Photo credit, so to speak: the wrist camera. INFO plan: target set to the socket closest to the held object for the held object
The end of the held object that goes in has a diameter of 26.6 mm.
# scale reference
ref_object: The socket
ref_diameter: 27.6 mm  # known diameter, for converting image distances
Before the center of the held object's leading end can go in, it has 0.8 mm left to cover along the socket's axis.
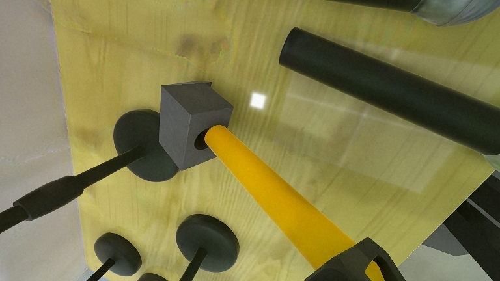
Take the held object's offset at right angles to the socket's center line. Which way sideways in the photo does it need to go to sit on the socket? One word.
left
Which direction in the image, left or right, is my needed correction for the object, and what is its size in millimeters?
Left, 8.8 mm
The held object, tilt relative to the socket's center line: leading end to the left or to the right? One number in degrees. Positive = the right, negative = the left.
1
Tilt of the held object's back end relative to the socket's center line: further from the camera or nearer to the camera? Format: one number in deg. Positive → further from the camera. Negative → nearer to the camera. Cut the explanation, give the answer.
-1
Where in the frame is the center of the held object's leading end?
(214, 133)
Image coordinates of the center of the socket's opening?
(206, 138)
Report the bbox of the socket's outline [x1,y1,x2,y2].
[194, 127, 218, 149]
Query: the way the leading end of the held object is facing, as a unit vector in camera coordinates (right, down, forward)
[-0.67, -0.61, 0.43]
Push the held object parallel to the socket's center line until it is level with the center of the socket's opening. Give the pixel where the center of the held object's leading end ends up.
(213, 133)
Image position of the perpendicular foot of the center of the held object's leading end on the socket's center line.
(207, 139)
